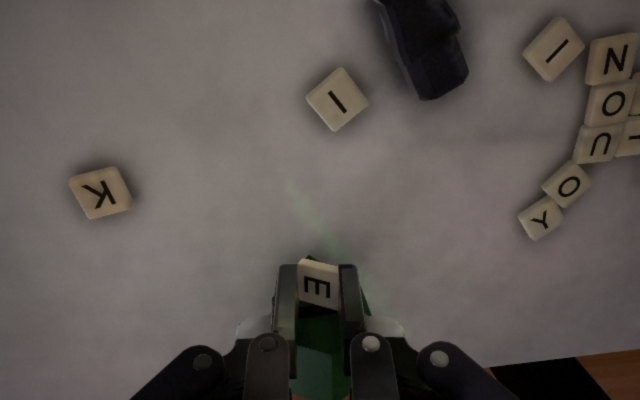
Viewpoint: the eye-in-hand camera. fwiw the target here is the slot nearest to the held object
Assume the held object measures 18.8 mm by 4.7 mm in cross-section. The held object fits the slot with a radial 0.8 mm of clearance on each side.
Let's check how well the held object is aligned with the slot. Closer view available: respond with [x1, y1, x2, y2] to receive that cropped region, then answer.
[270, 230, 380, 340]
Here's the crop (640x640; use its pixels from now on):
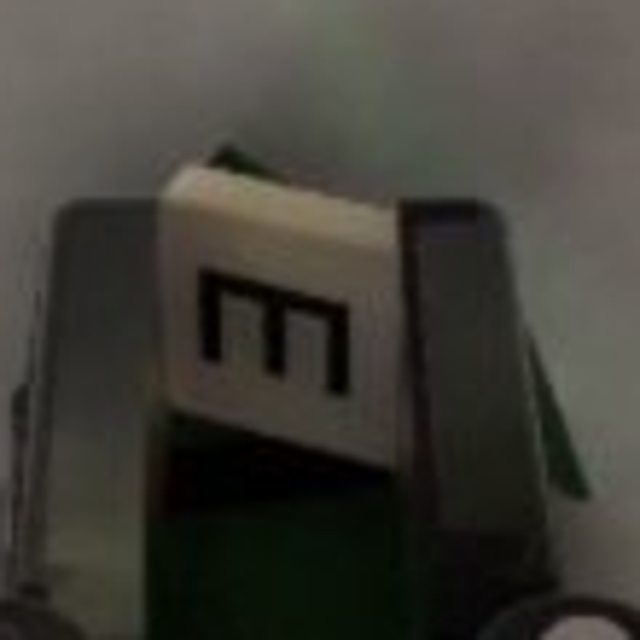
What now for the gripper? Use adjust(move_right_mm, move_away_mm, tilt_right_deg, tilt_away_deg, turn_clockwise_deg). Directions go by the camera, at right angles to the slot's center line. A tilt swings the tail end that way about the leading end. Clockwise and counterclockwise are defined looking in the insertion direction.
adjust(0.0, 0.1, -1, -1, -32)
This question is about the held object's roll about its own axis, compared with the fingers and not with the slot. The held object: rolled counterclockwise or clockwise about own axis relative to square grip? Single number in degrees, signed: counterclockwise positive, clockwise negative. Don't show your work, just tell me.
-23.3
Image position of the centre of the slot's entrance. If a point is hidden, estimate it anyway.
(298, 464)
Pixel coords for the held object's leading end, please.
(297, 424)
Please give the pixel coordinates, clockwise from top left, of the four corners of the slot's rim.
(150, 452), (429, 414), (448, 476), (160, 516)
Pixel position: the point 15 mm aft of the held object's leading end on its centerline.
(296, 252)
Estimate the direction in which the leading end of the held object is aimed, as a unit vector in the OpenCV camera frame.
[0.01, 0.88, 0.47]
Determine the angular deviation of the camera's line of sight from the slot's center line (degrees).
46.0 deg
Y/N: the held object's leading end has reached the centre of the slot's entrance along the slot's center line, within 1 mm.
no
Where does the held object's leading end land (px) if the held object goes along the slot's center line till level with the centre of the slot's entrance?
(298, 466)
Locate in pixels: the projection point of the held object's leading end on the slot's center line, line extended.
(297, 422)
